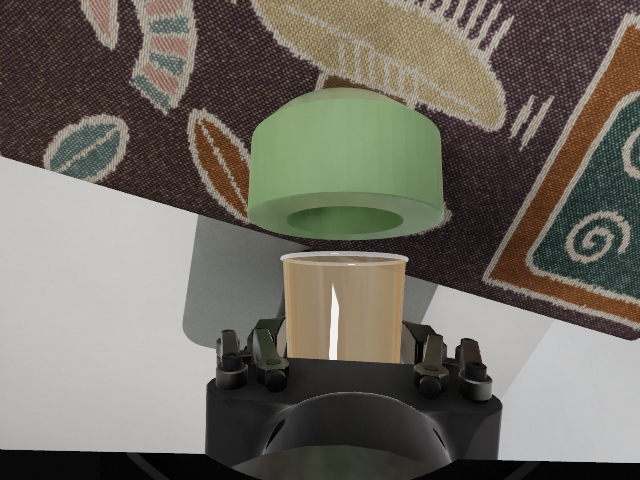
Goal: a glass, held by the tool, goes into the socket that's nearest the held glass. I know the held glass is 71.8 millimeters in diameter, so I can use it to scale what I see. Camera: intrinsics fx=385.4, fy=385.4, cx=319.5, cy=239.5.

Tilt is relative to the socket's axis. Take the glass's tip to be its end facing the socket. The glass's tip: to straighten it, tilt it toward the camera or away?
Away, by 3°.
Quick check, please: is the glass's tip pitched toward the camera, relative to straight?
Yes
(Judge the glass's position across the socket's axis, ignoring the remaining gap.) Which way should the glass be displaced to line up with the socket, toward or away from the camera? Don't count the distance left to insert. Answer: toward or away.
away
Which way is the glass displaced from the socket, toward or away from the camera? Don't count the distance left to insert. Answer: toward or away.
toward
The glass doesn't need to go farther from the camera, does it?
Yes, it does.
